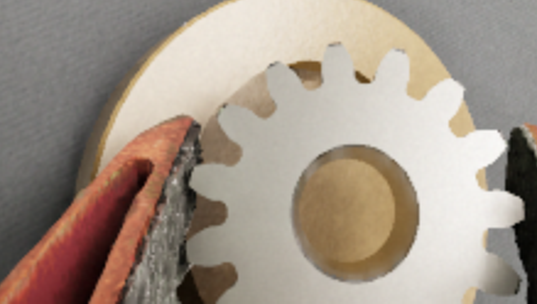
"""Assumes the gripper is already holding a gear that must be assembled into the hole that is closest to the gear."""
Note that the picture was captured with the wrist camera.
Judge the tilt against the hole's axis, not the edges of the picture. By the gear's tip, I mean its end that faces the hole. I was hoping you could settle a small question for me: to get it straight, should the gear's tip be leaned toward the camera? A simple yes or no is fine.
Yes
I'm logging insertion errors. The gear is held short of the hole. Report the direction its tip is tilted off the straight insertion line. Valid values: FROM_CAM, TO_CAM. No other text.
FROM_CAM
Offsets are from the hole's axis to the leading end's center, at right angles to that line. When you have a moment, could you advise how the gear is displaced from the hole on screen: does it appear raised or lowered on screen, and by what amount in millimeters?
Lowered, 1 mm
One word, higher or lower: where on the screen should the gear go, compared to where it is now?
higher
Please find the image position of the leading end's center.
[347, 209]
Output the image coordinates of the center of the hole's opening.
[317, 199]
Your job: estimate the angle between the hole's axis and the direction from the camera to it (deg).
26°
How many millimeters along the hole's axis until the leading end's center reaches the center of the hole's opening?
11 mm
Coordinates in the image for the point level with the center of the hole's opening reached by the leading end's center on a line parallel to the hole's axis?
[317, 204]
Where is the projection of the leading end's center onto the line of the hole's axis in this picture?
[346, 203]
